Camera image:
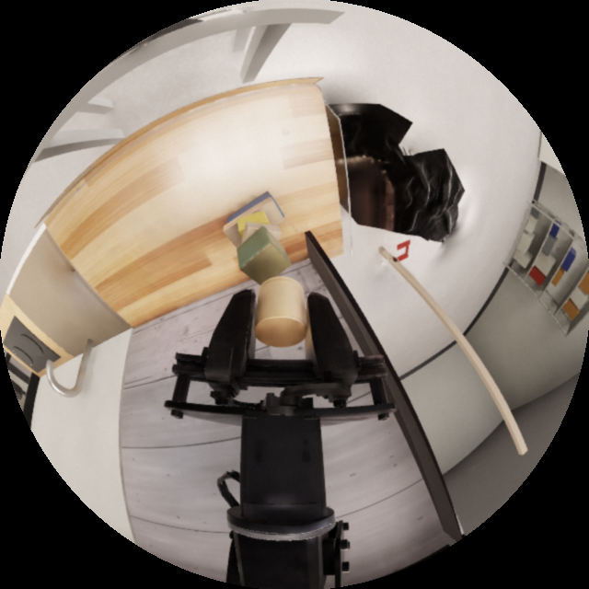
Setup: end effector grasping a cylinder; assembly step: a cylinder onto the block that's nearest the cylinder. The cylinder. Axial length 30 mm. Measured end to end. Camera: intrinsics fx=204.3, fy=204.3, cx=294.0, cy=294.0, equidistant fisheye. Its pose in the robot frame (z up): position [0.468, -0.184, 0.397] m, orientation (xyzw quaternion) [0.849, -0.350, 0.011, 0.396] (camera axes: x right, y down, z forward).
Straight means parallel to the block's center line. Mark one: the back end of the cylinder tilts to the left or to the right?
left

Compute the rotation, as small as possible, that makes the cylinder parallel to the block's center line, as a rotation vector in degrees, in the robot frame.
[9, 12, 0]

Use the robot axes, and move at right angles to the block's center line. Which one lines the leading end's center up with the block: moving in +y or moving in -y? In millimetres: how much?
+y, 1.6 mm
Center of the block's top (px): x=266, y=266
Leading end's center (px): x=281, y=293
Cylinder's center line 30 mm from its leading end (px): x=280, y=333
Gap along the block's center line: 30.8 mm
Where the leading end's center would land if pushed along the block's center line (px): x=270, y=265
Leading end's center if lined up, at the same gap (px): x=276, y=295
